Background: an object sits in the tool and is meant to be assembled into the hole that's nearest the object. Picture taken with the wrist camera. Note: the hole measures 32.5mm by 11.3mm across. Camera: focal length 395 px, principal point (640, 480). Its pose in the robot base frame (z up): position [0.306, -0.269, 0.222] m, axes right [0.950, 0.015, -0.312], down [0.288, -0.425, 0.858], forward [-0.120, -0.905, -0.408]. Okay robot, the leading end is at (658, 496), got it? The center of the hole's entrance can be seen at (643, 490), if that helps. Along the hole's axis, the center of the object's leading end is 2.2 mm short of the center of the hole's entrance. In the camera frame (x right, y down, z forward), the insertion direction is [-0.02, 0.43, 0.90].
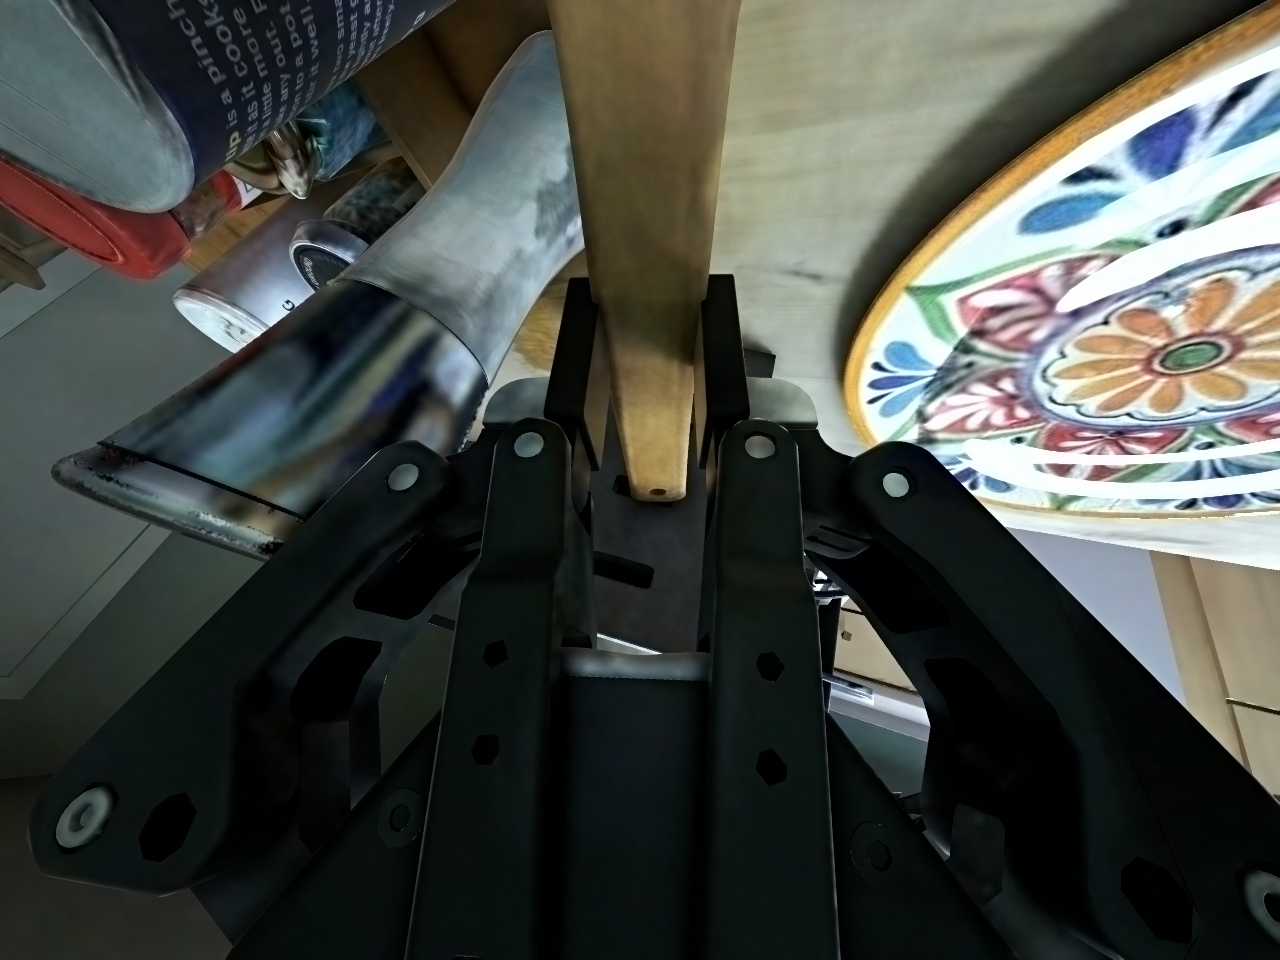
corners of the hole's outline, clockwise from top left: (617, 473), (676, 489), (671, 508), (610, 492)
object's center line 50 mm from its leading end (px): (657, 455)
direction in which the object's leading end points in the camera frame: [0.05, 0.37, 0.93]
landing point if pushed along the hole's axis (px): (658, 498)
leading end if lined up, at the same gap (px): (643, 488)
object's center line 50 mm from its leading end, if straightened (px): (665, 448)
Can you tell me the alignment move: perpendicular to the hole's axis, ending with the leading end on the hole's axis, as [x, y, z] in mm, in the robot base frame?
[-8.5, 0.0, -1.8]
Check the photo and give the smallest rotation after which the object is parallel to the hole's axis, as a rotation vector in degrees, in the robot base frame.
[-5, 0, -3]
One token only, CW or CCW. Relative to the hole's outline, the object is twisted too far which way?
CCW
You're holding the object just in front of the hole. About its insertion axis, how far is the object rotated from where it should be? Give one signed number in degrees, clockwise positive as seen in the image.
-15°
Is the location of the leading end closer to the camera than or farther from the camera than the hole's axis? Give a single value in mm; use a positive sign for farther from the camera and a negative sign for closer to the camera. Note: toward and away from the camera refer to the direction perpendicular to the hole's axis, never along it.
-3.5
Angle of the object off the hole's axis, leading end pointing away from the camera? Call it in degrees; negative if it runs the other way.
4
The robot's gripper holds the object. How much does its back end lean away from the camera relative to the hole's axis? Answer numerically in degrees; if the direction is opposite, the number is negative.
-4
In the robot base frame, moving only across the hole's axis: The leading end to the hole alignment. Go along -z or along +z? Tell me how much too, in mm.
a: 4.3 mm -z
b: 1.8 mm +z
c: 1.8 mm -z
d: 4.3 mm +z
c
